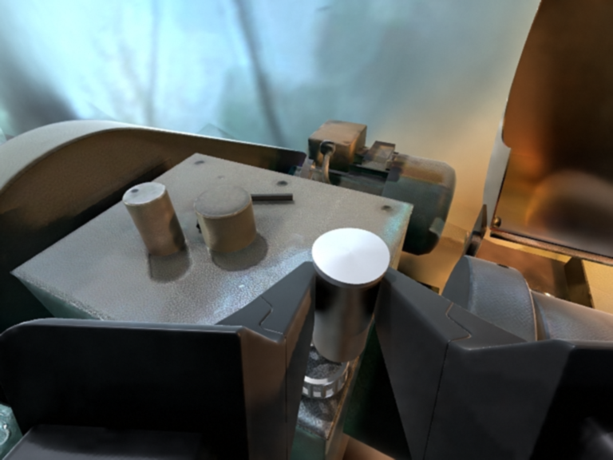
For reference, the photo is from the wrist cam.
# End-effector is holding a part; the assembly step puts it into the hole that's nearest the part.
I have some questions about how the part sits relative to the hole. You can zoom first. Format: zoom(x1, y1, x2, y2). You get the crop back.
zoom(250, 190, 450, 390)
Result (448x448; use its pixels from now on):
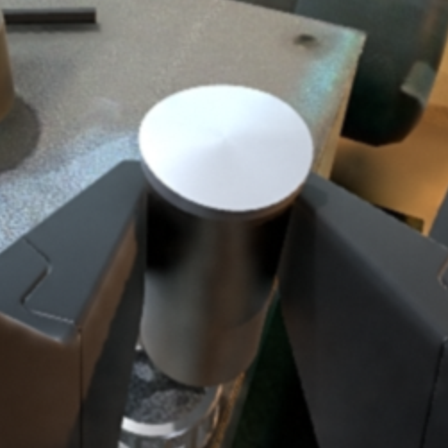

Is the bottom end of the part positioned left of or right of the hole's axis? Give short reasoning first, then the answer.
Bottom at (199, 330), hole at (153, 366)
Gap along the axis ≈ 11.5 mm
Pushed straight in, it lands at (196, 365)
Its miss has a component of 43.1 px right
Scale that way ≈ 5.62 px/mm
Offset = 43.1 / 5.62 = 7.7 mm
Final answer: Right

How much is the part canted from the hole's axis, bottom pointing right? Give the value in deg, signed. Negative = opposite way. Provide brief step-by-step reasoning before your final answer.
Bottom at (199, 330)
30 mm back along its center line: (214, 218)
If it were straight, that would be at (209, 216)
The difference has a component of 5.0 px right
At about 7.2 px/mm, that's 5.0 / 7.2 = 0.7 mm
Its back end leans asin(0.7 / 30) = 1° that way, so its bottom points left
Final answer: -1

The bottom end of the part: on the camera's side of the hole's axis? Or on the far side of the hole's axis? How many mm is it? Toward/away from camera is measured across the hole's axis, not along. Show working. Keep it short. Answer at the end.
Bottom at (199, 330), hole at (153, 366)
Gap along the axis ≈ 11.5 mm
Pushed straight in, it lands at (196, 365)
Its miss has a component of 5.3 px away from the camera
Scale that way ≈ 5.33 px/mm
Offset = 5.3 / 5.33 = 1.0 mm
Final answer: Far side, 1.0 mm

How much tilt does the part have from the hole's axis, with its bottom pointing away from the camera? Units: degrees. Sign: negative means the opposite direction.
+1
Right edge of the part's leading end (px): (258, 336)
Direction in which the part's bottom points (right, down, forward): [0.00, 0.75, 0.66]
